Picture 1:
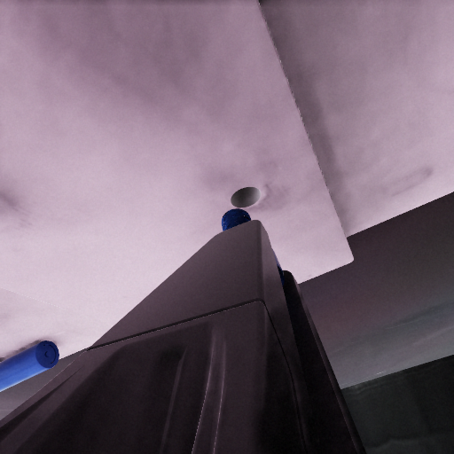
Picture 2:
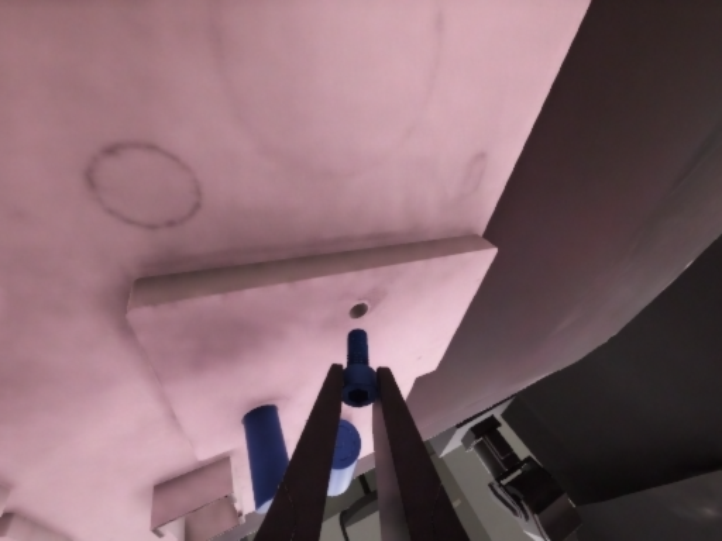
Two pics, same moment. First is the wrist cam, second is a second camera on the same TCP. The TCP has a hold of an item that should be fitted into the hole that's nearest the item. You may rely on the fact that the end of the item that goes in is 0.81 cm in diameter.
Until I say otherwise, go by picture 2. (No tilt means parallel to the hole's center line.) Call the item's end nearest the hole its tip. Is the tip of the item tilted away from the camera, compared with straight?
Yes
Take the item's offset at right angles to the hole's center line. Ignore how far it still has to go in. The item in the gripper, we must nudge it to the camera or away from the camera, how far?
To the camera, 1 mm.
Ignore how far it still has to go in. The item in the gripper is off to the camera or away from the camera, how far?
Away from the camera, 1 mm.
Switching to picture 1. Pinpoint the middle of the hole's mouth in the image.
(245, 197)
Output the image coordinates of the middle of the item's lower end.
(235, 220)
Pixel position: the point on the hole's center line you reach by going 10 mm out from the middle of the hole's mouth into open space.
(255, 224)
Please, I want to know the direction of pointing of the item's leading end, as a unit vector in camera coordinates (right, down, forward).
[-0.12, -0.48, 0.87]
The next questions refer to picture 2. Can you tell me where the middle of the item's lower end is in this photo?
(357, 335)
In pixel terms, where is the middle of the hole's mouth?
(358, 311)
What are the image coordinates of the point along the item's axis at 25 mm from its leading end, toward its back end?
(358, 388)
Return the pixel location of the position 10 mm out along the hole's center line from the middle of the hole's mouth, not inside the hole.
(369, 328)
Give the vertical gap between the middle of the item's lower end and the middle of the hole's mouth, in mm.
9 mm
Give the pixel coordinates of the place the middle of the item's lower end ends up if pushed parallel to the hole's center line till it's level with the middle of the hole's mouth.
(348, 319)
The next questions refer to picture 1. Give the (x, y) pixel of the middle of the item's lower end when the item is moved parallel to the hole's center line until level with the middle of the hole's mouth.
(228, 196)
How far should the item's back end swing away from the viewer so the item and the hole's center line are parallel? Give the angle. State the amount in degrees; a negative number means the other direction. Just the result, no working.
26
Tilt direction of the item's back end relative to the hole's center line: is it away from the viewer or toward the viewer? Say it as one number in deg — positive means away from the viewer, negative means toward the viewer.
-26
